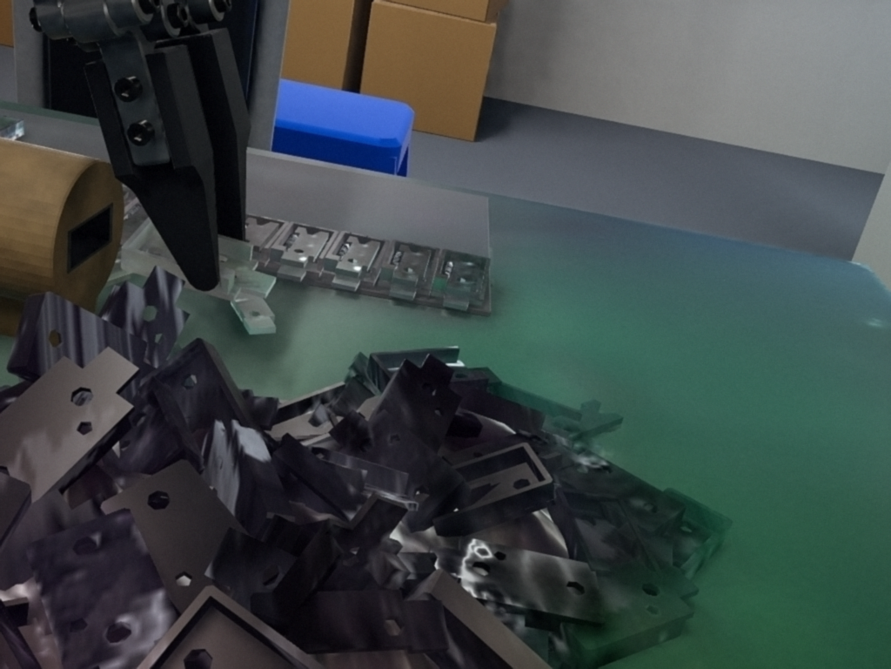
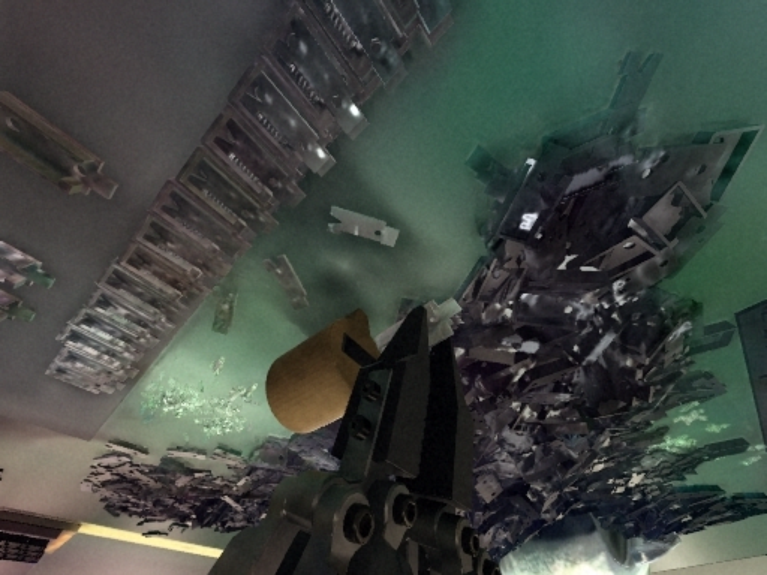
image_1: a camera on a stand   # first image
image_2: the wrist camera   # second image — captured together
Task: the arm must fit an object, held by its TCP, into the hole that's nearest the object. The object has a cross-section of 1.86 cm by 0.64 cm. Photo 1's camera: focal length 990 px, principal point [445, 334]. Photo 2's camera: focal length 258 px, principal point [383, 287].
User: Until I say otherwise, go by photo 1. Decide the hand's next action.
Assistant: Tilt the object's back end 3° up in the image, pivoting on its leading end. Turn it 10° clockwise, as seen from its back end. Shift the object 1.6 mm down in the image and 3.9 mm away from the camera. Then guide it straight in.

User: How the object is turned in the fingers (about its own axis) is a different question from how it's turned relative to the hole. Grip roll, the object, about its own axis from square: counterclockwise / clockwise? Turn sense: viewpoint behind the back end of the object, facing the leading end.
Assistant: counterclockwise
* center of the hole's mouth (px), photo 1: [90, 237]
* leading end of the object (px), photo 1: [135, 241]
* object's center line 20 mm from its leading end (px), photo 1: [207, 261]
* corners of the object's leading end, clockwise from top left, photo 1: [150, 214], [149, 234], [119, 268], [119, 248]
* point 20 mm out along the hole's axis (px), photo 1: [162, 253]
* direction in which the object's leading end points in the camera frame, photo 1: [-0.96, -0.28, 0.02]
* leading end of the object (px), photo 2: [387, 351]
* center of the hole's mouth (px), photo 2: [361, 356]
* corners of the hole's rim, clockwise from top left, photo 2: [346, 335], [375, 360], [375, 376], [344, 351]
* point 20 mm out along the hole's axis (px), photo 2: [394, 337]
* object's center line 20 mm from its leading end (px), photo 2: [424, 329]
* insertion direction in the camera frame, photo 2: [-0.79, 0.52, 0.32]
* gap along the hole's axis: 13.6 mm
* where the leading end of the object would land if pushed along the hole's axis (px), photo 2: [364, 364]
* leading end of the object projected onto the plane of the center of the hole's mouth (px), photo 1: [86, 229]
